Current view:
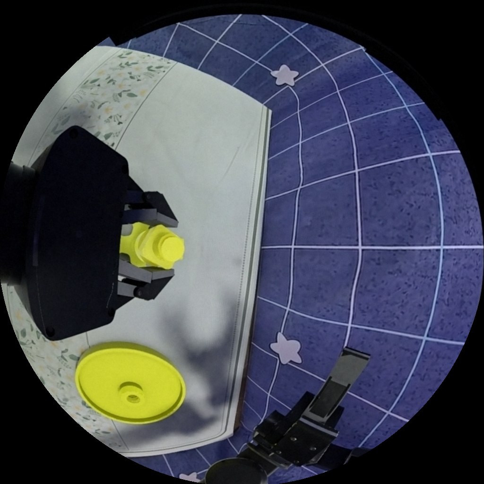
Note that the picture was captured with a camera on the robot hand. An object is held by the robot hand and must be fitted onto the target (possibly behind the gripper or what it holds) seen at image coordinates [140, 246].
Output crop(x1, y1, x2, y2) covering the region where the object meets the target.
crop(110, 200, 210, 300)
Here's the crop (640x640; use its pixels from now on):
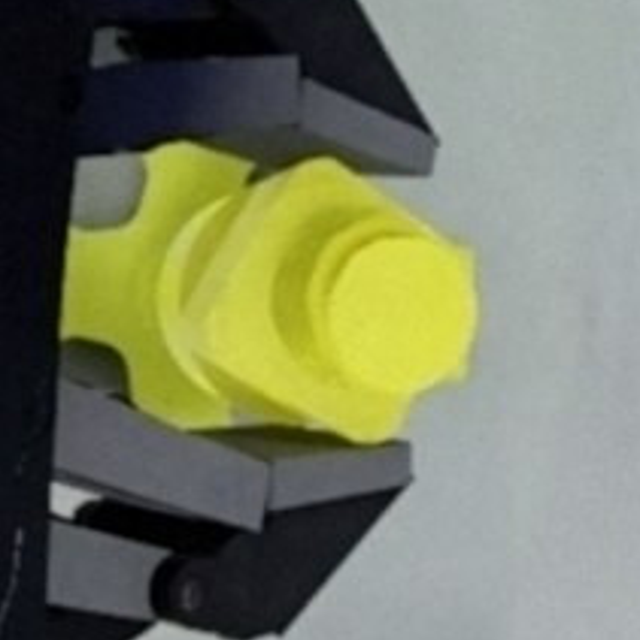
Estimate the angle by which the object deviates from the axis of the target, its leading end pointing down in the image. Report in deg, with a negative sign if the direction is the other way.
-0.3
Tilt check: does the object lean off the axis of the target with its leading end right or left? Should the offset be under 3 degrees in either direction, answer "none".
left
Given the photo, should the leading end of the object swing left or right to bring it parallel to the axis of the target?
right
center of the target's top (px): x=196, y=295
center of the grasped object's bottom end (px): x=258, y=299
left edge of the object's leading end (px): x=157, y=298
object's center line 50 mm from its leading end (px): x=321, y=301
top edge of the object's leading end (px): x=261, y=193
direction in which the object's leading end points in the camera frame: [-0.68, 0.02, 0.74]
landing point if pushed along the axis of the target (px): x=257, y=299
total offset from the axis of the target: 12.6 mm
